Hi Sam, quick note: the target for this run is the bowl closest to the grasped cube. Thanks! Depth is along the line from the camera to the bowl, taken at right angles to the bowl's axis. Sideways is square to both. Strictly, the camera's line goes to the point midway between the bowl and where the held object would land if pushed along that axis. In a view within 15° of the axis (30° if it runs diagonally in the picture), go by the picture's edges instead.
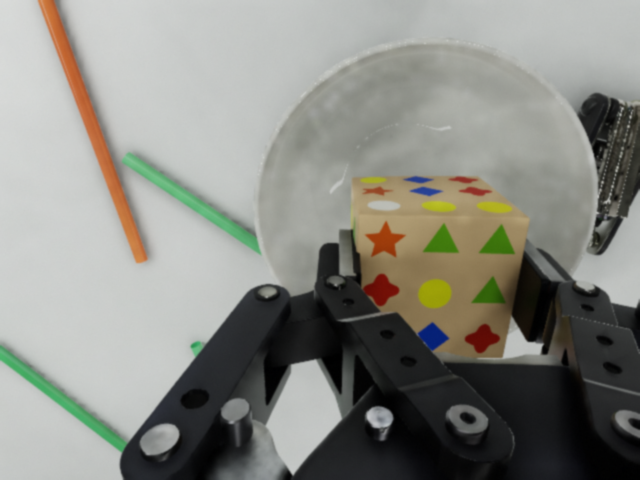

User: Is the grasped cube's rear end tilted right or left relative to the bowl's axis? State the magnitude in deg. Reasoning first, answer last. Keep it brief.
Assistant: Leading end at (410, 234)
50 mm back along its center line: (432, 285)
If it were straight, that would be at (430, 288)
The difference has a component of 2.2 px right
At about 2.96 px/mm, that's 2.2 / 2.96 = 0.7 mm
Its rear end leans asin(0.7 / 50) = 1° that way, so its leading end points left
Answer: 1° right
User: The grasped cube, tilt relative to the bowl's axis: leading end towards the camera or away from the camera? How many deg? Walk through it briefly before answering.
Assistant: Leading end at (410, 234)
50 mm back along its center line: (432, 285)
If it were straight, that would be at (430, 288)
The difference has a component of 2.0 px towards the camera
At about 2.55 px/mm, that's 2.0 / 2.55 = 0.8 mm
Its rear end leans asin(0.8 / 50) = 1° that way, so its leading end points away from the camera
Answer: 1° away
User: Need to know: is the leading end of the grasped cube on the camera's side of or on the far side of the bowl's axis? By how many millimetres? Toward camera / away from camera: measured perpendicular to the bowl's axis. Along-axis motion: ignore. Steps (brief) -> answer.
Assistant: Leading end at (410, 234), bowl at (420, 221)
Gap along the axis ≈ 4.4 mm
Pushed straight in, it lands at (409, 230)
Its miss has a component of 4.4 px away from the camera
Scale that way ≈ 2.02 px/mm
Offset = 4.4 / 2.02 = 2.2 mm
Answer: 2.2 mm to the far side
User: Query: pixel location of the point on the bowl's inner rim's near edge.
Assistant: (356, 62)
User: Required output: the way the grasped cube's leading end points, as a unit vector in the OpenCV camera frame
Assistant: [0.05, -0.37, 0.93]
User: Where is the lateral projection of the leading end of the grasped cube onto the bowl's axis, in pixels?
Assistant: (421, 224)
